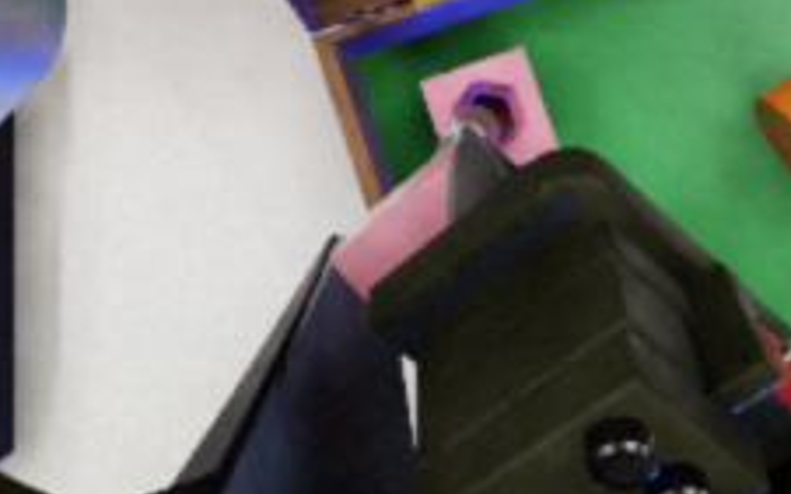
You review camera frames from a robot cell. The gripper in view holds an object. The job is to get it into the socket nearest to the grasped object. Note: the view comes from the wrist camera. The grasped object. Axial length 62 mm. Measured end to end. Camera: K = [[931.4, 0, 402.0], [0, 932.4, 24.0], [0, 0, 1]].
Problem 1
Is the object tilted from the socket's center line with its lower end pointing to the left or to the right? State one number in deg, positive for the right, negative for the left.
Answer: 11

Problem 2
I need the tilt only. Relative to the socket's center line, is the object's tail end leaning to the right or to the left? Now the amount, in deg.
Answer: 11° left

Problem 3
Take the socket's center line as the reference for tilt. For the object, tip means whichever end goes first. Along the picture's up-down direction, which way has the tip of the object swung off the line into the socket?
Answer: Upward

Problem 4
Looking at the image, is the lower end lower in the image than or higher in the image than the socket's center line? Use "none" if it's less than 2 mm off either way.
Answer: Lower

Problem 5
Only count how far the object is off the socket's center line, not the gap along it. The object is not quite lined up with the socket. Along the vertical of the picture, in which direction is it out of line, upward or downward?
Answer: Downward

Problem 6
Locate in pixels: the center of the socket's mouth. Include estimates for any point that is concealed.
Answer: (489, 116)

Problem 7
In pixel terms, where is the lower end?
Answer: (475, 127)

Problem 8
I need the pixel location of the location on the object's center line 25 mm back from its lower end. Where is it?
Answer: (453, 163)

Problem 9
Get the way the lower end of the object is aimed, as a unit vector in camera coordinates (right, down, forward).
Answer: [0.26, -0.20, 0.95]

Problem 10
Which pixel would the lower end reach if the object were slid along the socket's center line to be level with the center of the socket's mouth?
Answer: (475, 127)

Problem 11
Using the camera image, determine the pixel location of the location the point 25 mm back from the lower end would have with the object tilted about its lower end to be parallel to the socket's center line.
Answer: (475, 124)
